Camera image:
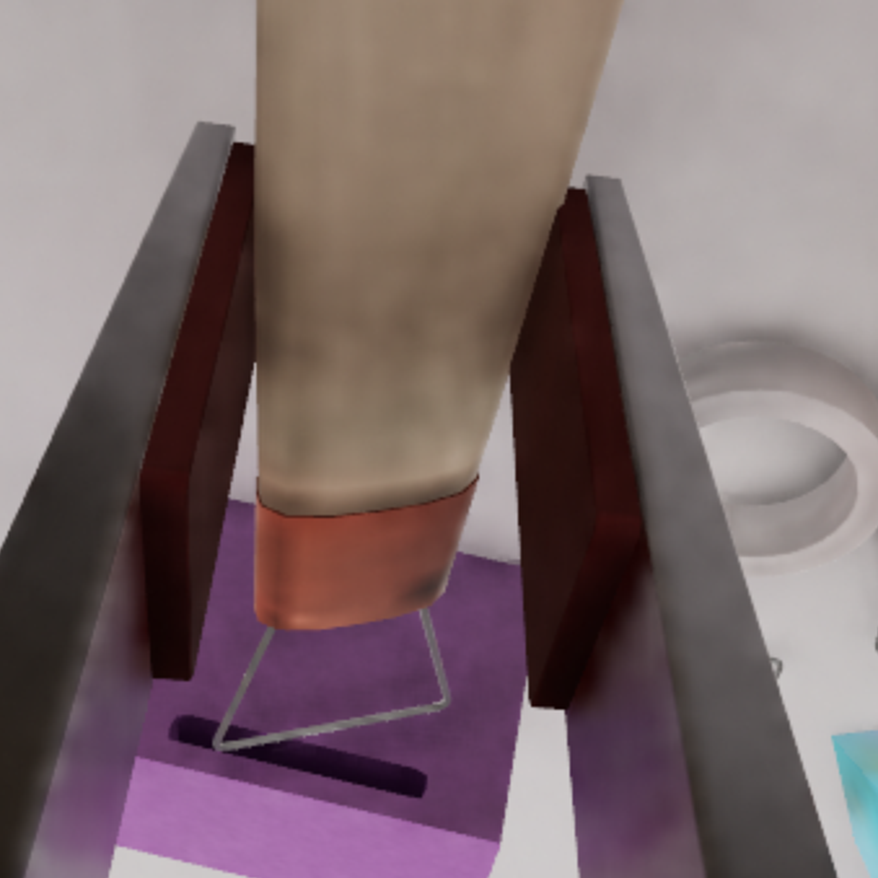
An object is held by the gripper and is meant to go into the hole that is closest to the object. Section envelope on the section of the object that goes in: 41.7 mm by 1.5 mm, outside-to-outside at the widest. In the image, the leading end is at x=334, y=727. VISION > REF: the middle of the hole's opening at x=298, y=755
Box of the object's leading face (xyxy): [214, 706, 447, 750]
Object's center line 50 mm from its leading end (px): x=356, y=594
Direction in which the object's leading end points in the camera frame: [-0.16, 0.61, 0.78]
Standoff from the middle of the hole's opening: 2.4 mm
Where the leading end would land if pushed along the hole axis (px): x=333, y=734
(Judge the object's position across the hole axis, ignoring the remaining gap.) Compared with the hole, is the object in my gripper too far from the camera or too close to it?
It's too far from the camera.
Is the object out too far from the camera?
Yes
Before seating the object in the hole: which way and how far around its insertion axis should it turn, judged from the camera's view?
clockwise 25.7°
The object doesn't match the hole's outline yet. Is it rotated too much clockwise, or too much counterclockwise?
It's rotated too much counterclockwise.
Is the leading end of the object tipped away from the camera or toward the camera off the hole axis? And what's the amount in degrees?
Away, 9.3°
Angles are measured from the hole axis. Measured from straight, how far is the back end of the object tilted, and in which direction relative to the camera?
9.3°, toward the camera
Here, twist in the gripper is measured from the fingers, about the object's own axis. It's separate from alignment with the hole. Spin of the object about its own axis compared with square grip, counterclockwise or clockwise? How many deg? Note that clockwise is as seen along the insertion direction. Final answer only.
Counterclockwise, 15.1°
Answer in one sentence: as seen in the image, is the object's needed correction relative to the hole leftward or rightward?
Its needed correction is leftward.
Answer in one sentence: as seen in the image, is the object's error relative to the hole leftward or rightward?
Its error is rightward.
